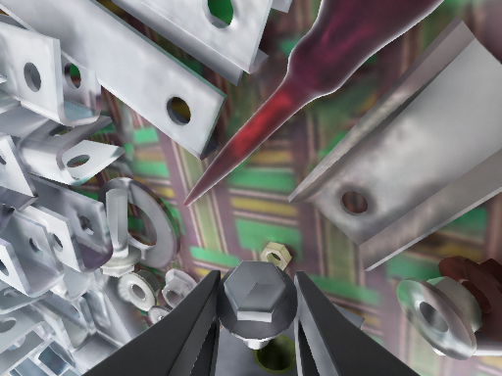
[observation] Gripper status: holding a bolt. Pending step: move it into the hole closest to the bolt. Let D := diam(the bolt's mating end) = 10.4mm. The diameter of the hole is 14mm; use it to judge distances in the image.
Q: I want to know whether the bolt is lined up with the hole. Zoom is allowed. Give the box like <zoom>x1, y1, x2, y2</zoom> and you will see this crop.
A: <zoom>180, 196, 360, 376</zoom>
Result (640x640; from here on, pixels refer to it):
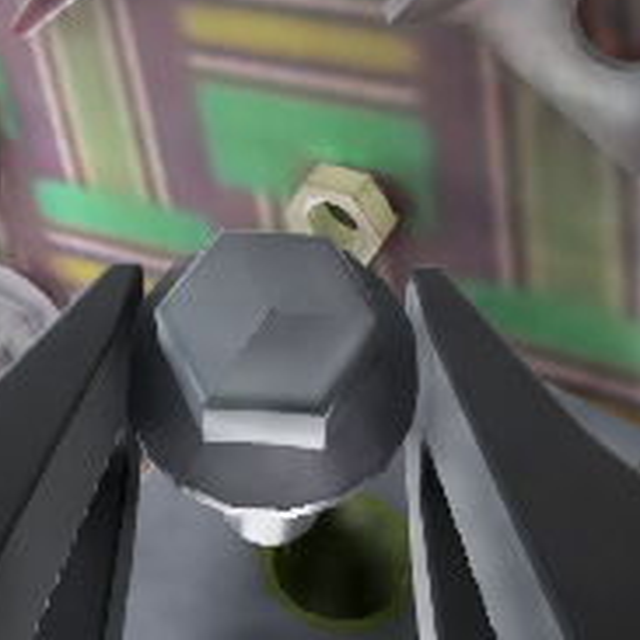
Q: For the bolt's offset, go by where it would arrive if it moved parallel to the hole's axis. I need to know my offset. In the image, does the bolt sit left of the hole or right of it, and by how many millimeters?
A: Left of it, 7.0 mm
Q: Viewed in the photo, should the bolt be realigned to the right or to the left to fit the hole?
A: Right
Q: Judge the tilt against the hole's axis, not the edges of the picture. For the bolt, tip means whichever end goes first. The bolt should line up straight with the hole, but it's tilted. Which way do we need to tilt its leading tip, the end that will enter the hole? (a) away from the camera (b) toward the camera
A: b
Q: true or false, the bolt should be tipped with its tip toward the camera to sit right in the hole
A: true
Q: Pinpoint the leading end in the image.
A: [271, 496]
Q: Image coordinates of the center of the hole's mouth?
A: [339, 557]
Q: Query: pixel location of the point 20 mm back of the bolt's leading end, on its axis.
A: [271, 404]
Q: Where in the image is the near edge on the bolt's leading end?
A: [268, 550]
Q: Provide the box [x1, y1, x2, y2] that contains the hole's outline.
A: [272, 499, 406, 620]
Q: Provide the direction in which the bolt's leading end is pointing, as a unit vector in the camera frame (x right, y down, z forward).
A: [0.01, 0.71, 0.71]
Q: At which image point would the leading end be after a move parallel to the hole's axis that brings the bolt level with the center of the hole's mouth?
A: [270, 555]
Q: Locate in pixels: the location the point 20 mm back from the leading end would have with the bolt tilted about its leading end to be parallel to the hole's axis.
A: [273, 350]
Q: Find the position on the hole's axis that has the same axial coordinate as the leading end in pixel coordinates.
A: [342, 497]
